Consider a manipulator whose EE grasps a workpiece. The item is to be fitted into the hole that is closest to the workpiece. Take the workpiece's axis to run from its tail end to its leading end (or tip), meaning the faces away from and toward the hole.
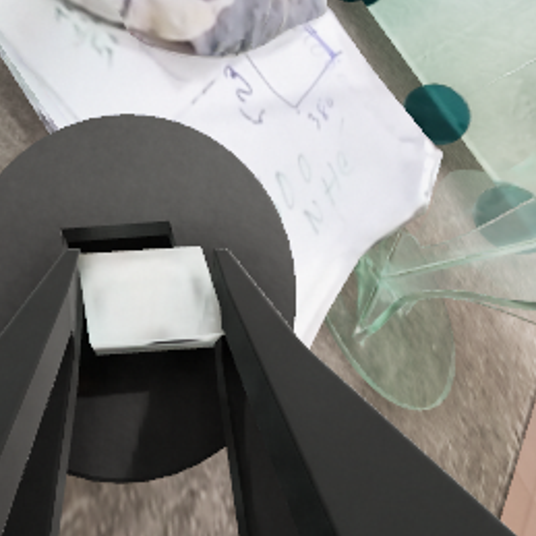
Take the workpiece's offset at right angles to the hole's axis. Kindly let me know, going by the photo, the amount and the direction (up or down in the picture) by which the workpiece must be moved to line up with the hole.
Up, 10 mm
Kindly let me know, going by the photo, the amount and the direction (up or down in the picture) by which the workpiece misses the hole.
Down, 10 mm
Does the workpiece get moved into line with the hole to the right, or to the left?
left
